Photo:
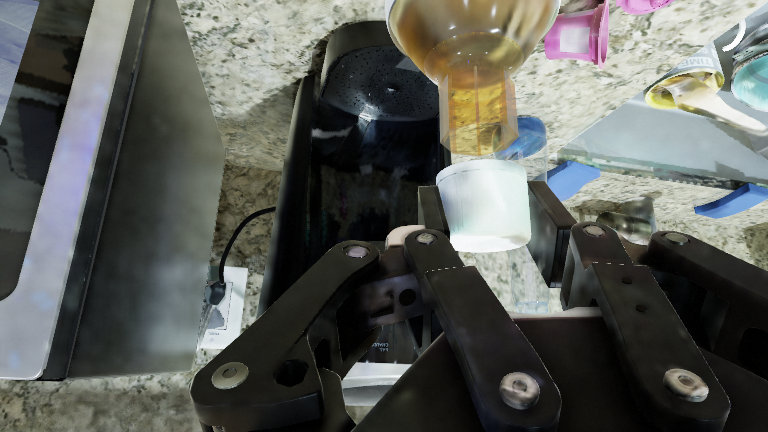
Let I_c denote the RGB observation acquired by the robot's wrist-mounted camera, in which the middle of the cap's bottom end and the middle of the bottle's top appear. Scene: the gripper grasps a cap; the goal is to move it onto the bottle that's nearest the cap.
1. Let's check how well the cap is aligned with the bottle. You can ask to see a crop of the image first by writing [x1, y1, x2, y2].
[380, 80, 590, 290]
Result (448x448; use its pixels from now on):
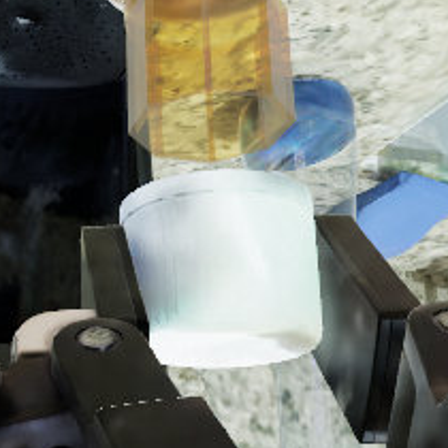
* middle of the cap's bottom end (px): (213, 206)
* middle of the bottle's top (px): (210, 127)
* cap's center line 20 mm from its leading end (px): (218, 320)
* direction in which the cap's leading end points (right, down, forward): [0.03, -0.95, 0.30]
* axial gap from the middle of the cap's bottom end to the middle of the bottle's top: 10.6 mm
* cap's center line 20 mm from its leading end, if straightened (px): (219, 320)
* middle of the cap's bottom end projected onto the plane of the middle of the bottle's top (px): (210, 149)
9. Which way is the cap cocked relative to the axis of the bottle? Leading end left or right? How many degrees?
right, 0.4°
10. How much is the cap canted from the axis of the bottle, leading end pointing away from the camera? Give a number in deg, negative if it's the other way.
-0.7
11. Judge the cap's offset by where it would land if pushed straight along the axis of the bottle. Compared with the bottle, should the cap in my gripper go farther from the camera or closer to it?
It should go closer to the camera.
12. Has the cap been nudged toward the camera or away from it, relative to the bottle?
Away from it
